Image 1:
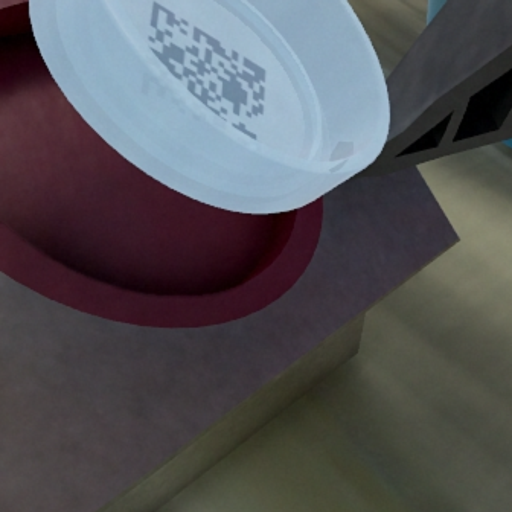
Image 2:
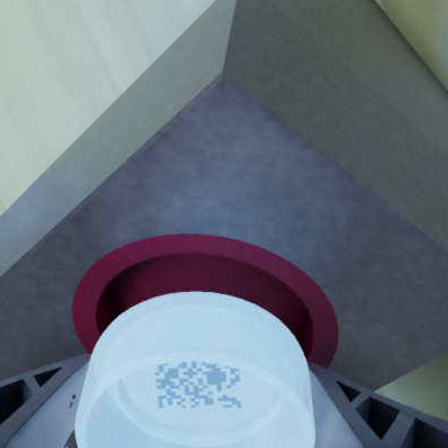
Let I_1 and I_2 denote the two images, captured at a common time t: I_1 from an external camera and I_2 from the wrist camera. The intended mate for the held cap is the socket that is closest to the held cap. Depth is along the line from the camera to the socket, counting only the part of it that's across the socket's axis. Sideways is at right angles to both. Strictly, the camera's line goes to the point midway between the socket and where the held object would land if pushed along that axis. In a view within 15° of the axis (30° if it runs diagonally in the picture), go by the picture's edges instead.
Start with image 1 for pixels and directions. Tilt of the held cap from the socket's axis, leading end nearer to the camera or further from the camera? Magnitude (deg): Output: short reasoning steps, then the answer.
If it were straight, the held cap would be seen about 38° from end-on
It's seen about 46° from end-on
Its rear end leans 46 - 38 = 8° further from the camera, so its leading end points nearer to the camera
Answer: Nearer, 8 degrees

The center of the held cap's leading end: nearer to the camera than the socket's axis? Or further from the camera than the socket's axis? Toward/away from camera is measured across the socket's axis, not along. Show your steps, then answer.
Image 1: leading end at (205, 85), socket at (153, 153)
Image 2: leading end at (199, 369), socket at (203, 331)
Let g be the gap along the axis, d the offset away from image 1's camera, and s the offset to the right in image 1
s ≈ -0.9 mm
In image 1 it looks 9.8 mm out along the axis: 0.52 g + 0.85 d + 0.01 s = 9.8
In image 2 it looks 5.6 mm out along the axis: 0.78 g - 0.6 d + 0.15 s = 5.6
Solving: g = 11.0 mm, d = 4.8 mm
Answer: Further
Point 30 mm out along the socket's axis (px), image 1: (273, 33)
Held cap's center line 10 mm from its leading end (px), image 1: (254, 39)
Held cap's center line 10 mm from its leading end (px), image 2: (195, 425)
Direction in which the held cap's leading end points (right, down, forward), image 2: [0.02, -0.48, 0.88]
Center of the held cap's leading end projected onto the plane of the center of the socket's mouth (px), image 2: (208, 312)
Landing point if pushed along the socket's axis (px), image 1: (168, 124)
